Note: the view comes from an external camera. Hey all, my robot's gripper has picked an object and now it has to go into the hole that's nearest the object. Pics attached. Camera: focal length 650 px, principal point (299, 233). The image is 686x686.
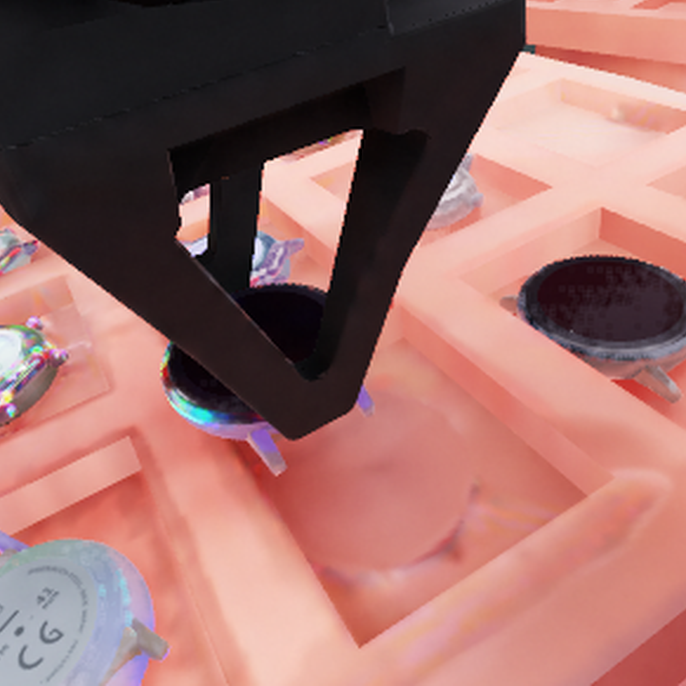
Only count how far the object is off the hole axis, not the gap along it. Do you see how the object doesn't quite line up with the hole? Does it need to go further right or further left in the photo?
It needs to go further right.
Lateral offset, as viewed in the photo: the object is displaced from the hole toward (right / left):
Left
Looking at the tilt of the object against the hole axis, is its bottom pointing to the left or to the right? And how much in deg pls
Right, 1°
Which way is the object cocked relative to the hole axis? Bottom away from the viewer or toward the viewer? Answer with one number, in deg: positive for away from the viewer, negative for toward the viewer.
0
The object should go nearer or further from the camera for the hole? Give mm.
Nearer, 12.8 mm.
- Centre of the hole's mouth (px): (386, 432)
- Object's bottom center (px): (268, 376)
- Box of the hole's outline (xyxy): [209, 302, 616, 655]
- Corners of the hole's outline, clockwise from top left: (209, 397), (400, 302), (616, 478), (360, 655)
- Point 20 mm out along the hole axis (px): (375, 363)
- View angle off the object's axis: 47°
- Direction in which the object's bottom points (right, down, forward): [0.19, 0.83, 0.52]
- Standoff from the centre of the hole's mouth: 10.9 mm
